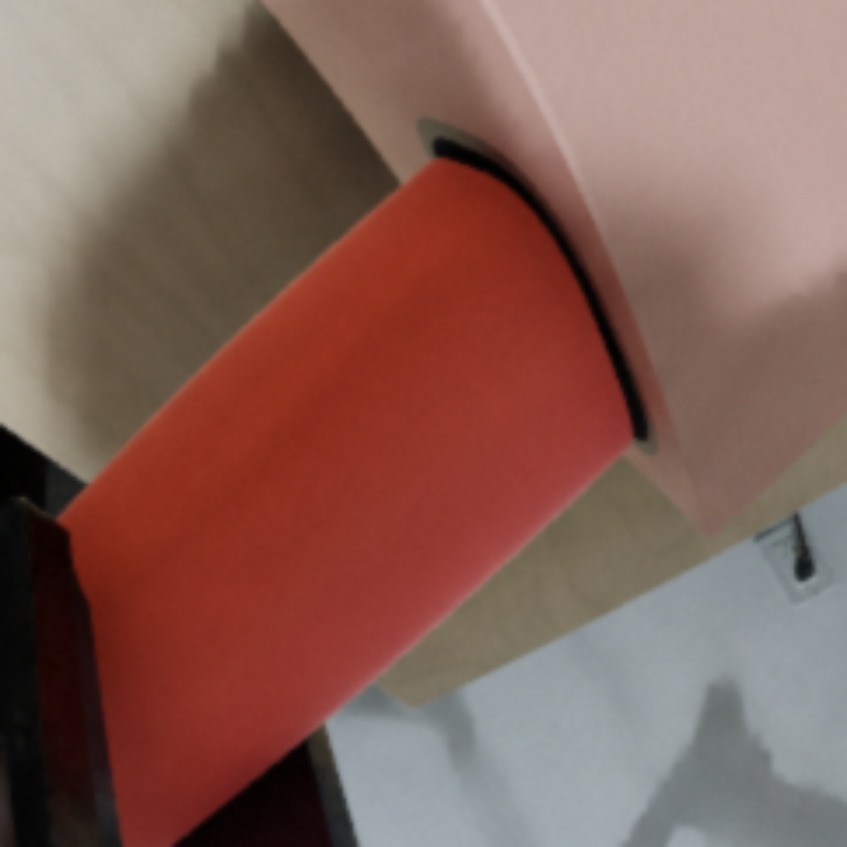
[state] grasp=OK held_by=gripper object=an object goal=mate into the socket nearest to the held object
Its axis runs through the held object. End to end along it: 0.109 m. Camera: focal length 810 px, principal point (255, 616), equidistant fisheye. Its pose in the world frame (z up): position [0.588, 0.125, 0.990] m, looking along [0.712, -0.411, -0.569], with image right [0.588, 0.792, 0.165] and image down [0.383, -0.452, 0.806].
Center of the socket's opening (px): (552, 301)
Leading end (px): (543, 314)
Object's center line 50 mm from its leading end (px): (194, 637)
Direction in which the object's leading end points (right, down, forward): [0.72, -0.67, -0.19]
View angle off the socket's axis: 75°
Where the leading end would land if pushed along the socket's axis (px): (559, 301)
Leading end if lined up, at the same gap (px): (537, 314)

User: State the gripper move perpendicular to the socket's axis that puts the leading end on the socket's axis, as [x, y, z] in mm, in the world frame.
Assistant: [1.3, -0.4, -1.8]

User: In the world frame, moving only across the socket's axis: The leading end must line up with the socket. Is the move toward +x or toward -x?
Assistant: +x

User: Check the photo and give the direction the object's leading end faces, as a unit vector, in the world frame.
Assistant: [0.03, 0.95, -0.31]

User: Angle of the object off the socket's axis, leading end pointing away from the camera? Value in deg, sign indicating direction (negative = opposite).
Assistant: 5

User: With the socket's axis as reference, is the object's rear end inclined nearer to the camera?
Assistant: Yes

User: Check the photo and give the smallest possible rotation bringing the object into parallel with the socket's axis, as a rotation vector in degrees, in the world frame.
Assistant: [5, 0, 2]

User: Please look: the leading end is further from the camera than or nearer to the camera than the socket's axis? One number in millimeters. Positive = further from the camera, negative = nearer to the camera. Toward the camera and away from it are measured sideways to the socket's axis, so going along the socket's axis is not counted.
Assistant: -2.2

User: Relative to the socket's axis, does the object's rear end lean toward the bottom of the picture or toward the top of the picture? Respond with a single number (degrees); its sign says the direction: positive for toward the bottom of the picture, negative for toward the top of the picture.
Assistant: 2

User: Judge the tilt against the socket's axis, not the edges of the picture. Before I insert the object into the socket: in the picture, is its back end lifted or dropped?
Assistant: Dropped
